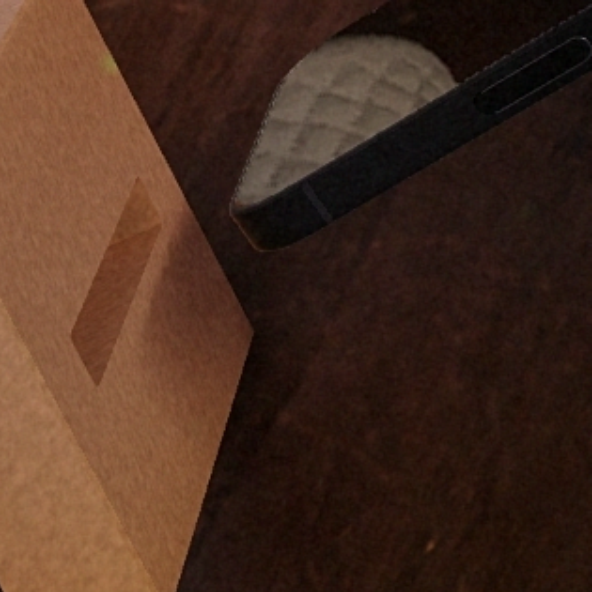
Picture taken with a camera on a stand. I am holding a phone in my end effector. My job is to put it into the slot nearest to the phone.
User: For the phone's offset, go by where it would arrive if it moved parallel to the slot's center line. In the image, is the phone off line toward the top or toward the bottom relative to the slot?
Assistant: Toward the top
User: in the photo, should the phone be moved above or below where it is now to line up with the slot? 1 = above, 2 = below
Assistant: 2
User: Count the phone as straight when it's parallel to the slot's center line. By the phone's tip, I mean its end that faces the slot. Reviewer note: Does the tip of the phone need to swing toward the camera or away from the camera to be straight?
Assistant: The tip needs to swing 5.7° toward the camera.
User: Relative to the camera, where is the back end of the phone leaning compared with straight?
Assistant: Toward the camera
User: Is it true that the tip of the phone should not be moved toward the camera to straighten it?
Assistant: No
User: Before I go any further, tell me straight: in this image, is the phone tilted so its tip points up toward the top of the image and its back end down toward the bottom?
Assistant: No
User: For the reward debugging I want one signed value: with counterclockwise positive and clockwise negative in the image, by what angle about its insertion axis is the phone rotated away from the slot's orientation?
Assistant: 1.6°
